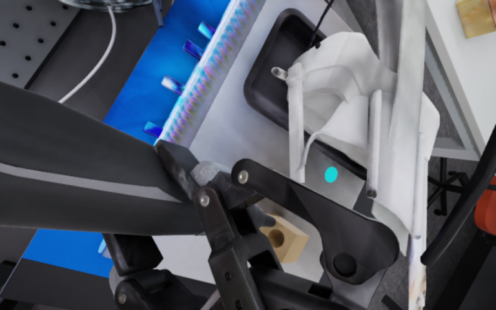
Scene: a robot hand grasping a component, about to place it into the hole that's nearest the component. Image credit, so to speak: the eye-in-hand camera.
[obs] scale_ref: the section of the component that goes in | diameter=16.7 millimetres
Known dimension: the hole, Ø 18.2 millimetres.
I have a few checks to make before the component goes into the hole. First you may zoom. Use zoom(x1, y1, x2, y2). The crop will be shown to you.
zoom(200, 170, 300, 270)
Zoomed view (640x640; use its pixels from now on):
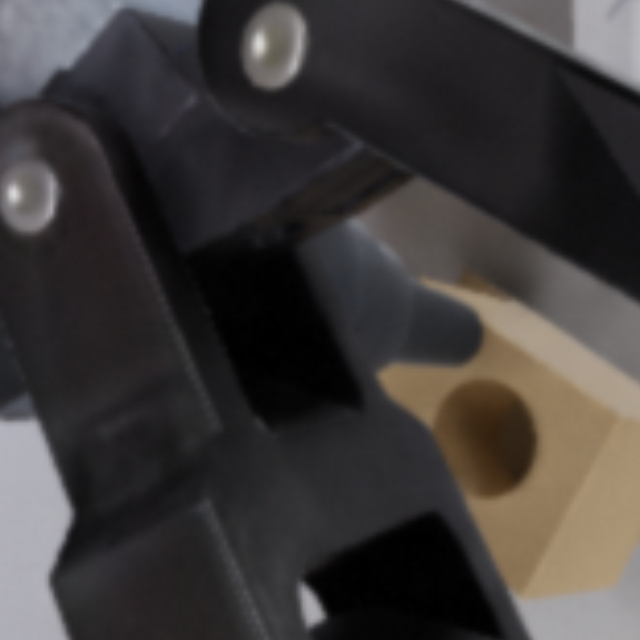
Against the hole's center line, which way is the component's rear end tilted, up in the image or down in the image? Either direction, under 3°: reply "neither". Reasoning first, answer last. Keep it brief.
Leading end at [454, 333]
20 mm back along its center line: [387, 317]
If it were straight, that would be at [396, 321]
The difference has a component of 3.6 px up in the image
At about 7.17 px/mm, that's 3.6 / 7.17 = 0.5 mm
Its rear end leans asin(0.5 / 20) = 1° that way, so its leading end points down in the image
Answer: neither
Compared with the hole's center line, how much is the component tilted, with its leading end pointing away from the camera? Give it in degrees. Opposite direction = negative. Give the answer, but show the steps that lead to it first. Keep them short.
Leading end at [454, 333]
20 mm back along its center line: [387, 317]
If it were straight, that would be at [396, 321]
The difference has a component of 9.5 px away from the camera
At about 6.18 px/mm, that's 9.5 / 6.18 = 1.5 mm
Its rear end leans asin(1.5 / 20) = 4° that way, so its leading end points toward the camera
Answer: -4
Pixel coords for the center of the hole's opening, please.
[483, 438]
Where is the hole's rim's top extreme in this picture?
[489, 379]
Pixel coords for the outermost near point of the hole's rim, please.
[536, 446]
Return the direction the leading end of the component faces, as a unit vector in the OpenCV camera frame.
[0.56, 0.34, 0.76]
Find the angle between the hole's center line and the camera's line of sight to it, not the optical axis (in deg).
24°
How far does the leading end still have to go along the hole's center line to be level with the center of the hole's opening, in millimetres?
15.7 mm
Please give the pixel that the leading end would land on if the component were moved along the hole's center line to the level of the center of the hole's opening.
[494, 342]
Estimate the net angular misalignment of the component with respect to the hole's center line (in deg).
5°
